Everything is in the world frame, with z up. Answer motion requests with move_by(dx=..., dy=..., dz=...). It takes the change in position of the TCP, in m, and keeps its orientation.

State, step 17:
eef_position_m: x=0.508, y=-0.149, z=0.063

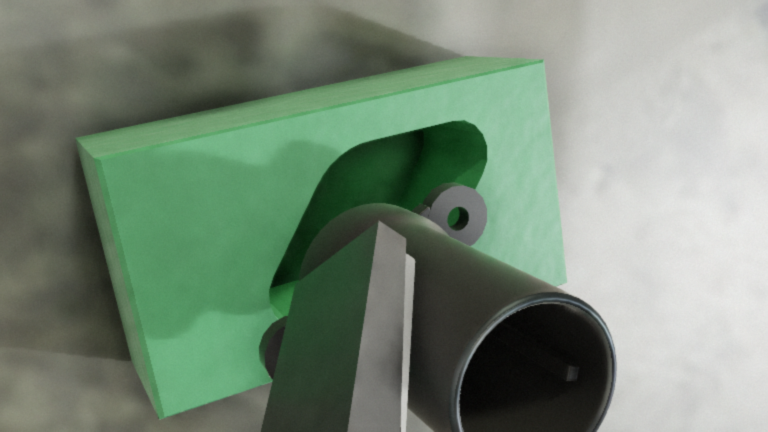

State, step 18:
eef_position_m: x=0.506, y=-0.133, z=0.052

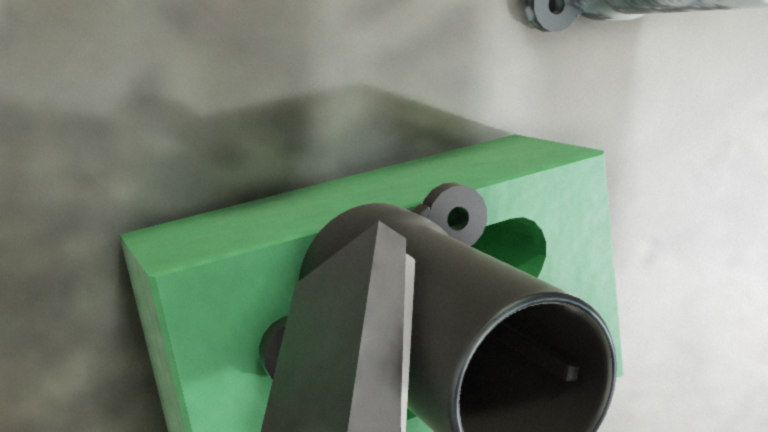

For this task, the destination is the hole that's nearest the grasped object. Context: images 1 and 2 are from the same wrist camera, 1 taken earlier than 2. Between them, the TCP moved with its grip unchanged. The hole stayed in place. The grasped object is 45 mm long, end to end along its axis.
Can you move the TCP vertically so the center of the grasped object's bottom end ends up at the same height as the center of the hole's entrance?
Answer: move_by(dx=0.000, dy=0.000, dz=-0.001)
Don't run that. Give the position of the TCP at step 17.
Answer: x=0.508, y=-0.149, z=0.063
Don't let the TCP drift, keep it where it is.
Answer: move_by(dx=0.000, dy=0.000, dz=0.000)
